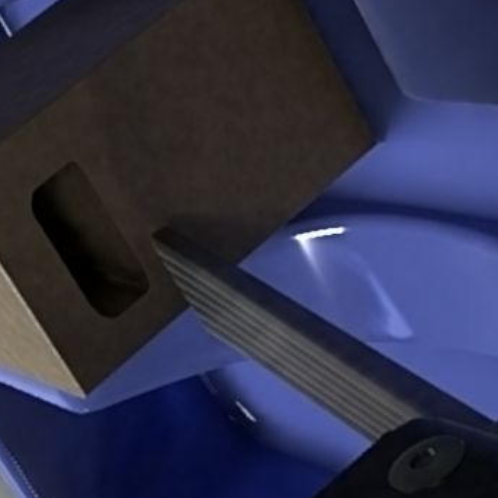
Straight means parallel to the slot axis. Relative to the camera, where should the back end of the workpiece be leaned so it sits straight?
Away from the camera
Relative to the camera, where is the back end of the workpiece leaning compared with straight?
Toward the camera
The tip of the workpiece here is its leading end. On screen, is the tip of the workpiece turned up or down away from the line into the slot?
up
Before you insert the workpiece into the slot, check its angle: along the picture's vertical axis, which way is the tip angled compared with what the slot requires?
Up
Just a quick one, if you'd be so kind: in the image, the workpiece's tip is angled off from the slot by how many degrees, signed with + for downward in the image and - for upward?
-7°
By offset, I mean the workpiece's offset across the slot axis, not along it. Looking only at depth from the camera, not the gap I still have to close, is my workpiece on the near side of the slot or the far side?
It's on the far side.
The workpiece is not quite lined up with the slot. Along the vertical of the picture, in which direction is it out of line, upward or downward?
Downward
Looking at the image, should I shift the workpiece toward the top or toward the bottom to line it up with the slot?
Shift it toward the top of the image.
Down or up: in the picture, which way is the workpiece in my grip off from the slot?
down
